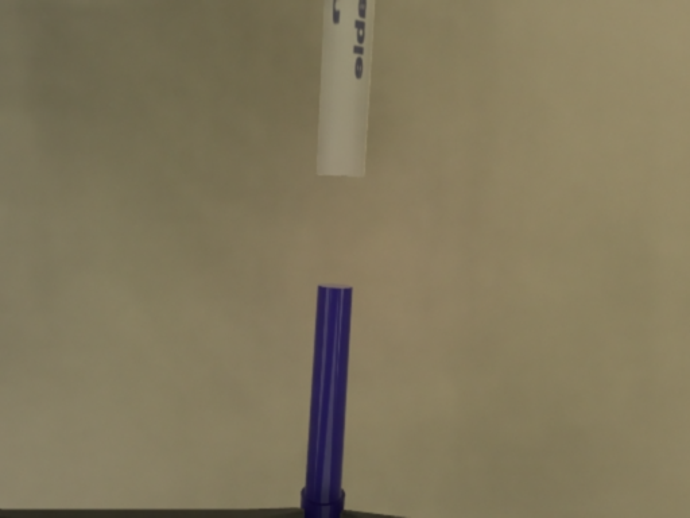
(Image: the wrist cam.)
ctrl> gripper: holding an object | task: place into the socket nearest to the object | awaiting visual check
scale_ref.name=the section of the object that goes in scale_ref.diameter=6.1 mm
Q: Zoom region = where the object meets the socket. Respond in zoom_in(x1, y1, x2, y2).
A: zoom_in(180, 100, 550, 470)
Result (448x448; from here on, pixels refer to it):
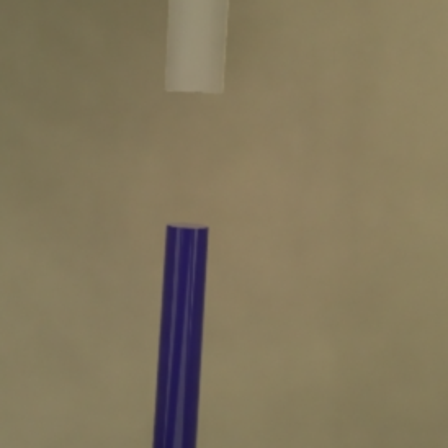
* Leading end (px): (187, 225)
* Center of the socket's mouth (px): (193, 92)
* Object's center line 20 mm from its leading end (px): (179, 364)
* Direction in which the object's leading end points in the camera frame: [0.06, -1.00, -0.06]
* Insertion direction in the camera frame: [0.06, -0.99, -0.16]
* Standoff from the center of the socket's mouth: 18 mm
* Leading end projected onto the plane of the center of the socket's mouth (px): (194, 91)
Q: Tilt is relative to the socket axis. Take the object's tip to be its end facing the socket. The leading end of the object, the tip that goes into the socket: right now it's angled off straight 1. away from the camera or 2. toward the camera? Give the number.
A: 1
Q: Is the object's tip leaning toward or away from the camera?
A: It's leaning away from the camera.
